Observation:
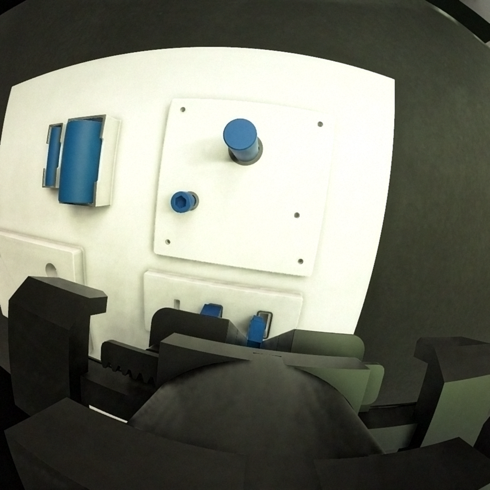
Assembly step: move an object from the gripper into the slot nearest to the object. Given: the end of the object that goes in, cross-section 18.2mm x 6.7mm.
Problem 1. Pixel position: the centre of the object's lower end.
(255, 326)
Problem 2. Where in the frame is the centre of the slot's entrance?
(262, 325)
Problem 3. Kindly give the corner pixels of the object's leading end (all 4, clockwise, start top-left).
(253, 314), (263, 317), (256, 337), (247, 335)
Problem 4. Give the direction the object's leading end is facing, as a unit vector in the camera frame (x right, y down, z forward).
[0.09, -0.21, 0.97]
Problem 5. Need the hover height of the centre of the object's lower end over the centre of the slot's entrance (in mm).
2.9 mm
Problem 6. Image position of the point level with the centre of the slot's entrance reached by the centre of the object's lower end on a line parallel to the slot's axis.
(255, 324)
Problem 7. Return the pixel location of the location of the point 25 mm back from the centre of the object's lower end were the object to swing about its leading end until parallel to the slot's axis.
(253, 346)
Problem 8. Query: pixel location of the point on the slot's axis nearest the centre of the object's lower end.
(262, 327)
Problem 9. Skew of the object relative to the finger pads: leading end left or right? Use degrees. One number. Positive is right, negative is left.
-0.7
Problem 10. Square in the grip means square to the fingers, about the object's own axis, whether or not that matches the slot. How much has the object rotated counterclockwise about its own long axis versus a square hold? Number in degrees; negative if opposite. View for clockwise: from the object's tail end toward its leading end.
-6.9
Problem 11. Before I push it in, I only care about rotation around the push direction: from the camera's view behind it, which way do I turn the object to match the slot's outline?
Counterclockwise
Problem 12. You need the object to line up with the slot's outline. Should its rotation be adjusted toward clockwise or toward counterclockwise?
It should be adjusted toward counterclockwise.
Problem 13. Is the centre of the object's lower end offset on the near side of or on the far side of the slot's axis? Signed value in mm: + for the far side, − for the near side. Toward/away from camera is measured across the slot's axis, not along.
-0.4
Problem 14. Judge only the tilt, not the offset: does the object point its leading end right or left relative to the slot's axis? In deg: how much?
Right, 0.9 degrees
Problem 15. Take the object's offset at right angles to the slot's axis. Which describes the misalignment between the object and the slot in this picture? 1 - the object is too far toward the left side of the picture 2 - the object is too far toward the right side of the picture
1
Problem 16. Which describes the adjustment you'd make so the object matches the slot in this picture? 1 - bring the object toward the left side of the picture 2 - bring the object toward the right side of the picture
2
